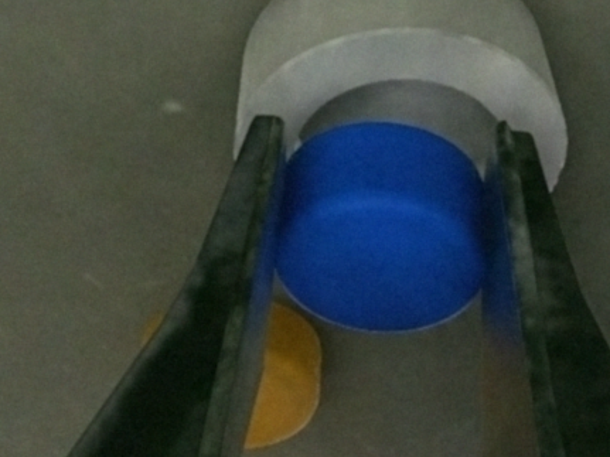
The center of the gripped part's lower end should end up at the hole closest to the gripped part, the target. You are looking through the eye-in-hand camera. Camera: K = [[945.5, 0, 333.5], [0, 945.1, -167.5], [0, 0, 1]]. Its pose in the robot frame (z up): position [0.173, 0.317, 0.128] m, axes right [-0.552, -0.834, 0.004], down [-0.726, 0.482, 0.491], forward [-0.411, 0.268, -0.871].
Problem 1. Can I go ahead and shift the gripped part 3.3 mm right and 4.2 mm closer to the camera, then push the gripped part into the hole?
No. That move goes the wrong way. Tilt the gripped part's rear end 4.4° right, pivoting on its leading end. Shift the gripped part 3.3 mm right and 4.2 mm farther from the camera. Then push it straight in.
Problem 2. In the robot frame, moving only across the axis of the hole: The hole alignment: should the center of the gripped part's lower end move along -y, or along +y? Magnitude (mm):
-y, 0.9 mm
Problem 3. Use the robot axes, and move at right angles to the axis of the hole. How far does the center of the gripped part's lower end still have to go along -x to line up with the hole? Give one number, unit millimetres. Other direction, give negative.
5.3
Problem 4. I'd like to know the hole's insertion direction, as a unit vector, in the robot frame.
[0.00, 0.00, -1.00]
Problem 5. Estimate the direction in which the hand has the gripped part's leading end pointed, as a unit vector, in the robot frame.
[-0.03, -0.07, -1.00]
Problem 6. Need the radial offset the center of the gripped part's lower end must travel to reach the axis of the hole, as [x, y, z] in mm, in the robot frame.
[-5.3, -0.9, 0.0]
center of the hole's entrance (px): (400, 158)
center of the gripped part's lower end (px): (381, 194)
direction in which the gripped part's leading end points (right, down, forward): [0.07, -0.50, 0.86]
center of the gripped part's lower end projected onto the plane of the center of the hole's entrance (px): (378, 141)
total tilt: 4.4°
